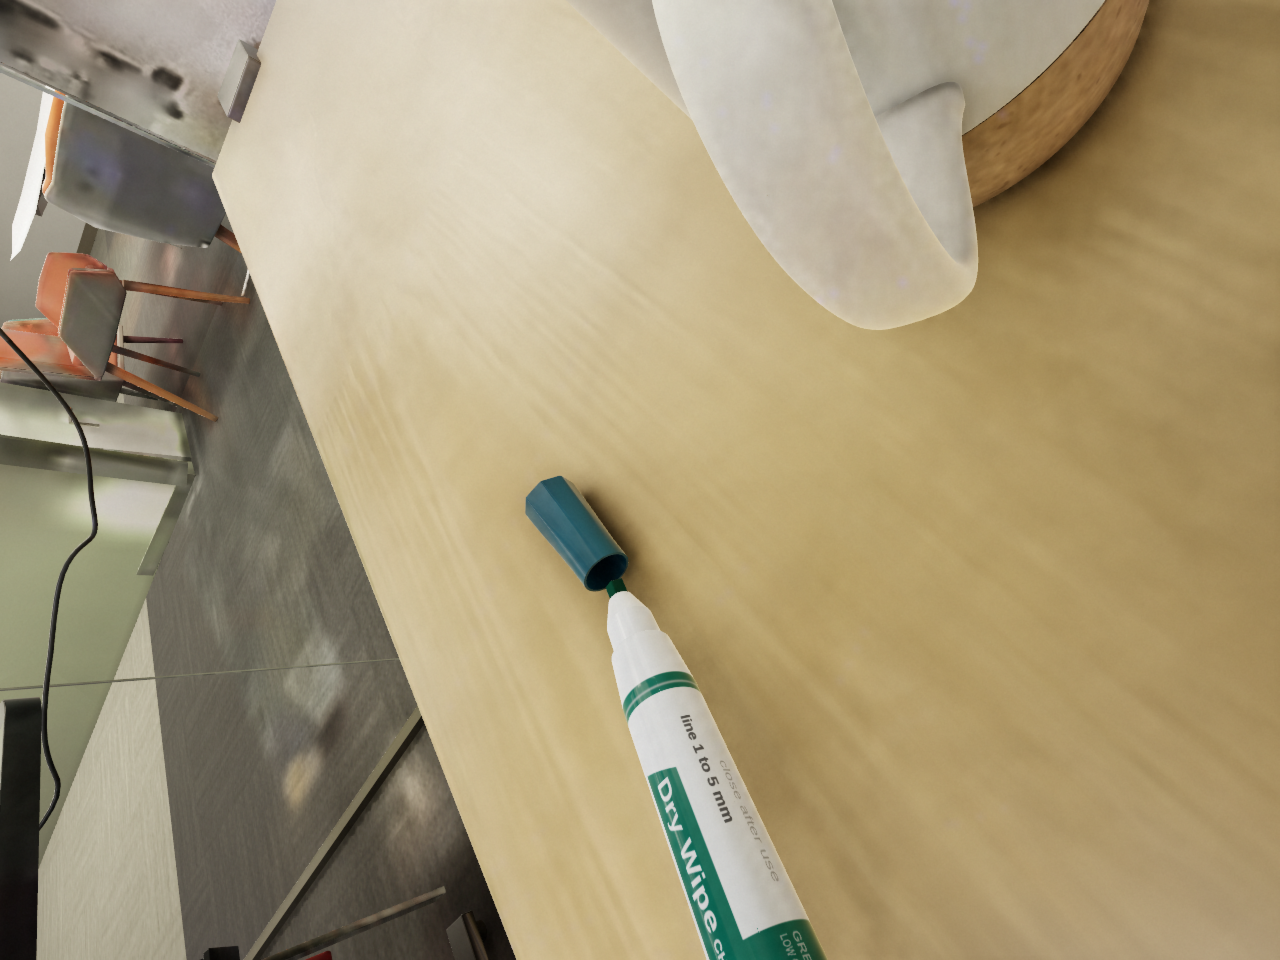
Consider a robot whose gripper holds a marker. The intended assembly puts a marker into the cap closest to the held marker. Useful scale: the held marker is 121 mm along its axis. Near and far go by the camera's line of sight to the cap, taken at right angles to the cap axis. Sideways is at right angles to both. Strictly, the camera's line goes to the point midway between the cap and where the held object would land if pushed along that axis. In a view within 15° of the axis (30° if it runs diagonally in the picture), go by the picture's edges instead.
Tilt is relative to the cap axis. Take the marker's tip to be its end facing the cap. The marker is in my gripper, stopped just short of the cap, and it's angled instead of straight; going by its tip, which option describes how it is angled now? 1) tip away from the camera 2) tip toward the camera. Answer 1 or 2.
1
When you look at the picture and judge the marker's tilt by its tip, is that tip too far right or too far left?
The tip is too far right.
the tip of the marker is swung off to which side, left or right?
right
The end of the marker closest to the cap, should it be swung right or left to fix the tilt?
It should be swung left.
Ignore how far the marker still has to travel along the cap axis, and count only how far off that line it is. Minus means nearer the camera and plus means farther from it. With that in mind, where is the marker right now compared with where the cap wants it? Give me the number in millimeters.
-2.5 mm
